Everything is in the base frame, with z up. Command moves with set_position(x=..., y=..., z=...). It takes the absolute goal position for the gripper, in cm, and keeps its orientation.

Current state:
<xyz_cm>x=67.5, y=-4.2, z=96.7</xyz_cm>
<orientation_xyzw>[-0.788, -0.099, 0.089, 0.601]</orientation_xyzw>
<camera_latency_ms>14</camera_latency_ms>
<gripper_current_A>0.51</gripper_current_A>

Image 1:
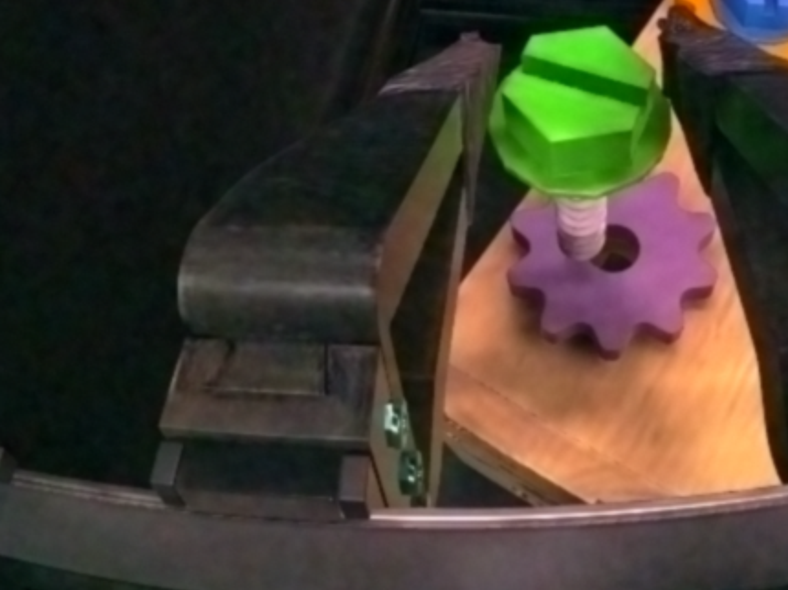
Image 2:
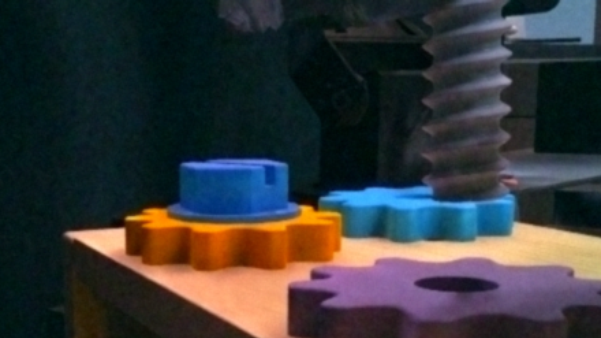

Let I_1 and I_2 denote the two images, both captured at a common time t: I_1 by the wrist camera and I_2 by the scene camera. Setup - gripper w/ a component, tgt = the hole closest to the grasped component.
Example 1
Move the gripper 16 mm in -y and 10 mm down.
set_position(x=67.5, y=-5.8, z=95.7)
